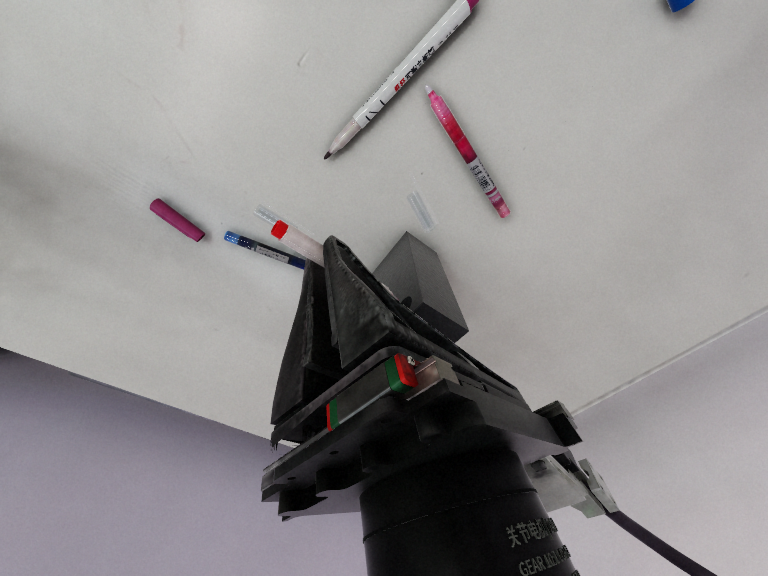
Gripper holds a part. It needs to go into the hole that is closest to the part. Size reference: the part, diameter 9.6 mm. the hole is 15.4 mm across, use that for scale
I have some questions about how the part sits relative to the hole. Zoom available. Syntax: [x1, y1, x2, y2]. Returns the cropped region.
[360, 260, 460, 360]
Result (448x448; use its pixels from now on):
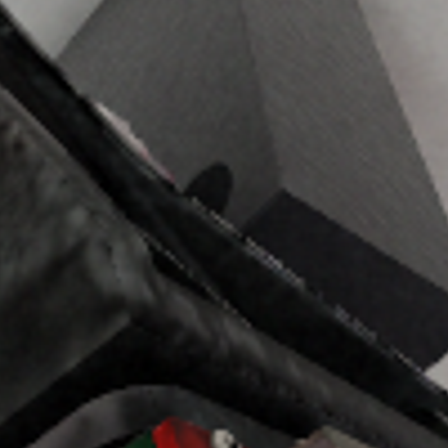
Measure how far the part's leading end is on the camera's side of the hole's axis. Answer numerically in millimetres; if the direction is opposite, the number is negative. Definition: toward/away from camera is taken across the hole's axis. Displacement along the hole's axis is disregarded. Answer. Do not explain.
0.4
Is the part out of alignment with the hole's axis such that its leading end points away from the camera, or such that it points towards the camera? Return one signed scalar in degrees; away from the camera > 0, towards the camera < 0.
16
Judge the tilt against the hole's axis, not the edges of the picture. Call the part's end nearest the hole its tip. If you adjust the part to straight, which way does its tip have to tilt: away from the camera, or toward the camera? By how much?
Toward the camera, 16 degrees
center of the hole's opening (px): (197, 210)
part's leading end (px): (167, 189)
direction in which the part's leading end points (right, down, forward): [0.69, 0.44, 0.57]
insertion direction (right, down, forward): [0.81, 0.49, 0.33]
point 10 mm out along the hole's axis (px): (141, 177)
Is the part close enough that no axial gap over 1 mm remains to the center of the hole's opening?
no
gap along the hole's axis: 5.8 mm
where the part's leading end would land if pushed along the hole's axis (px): (199, 208)
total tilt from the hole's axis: 16°
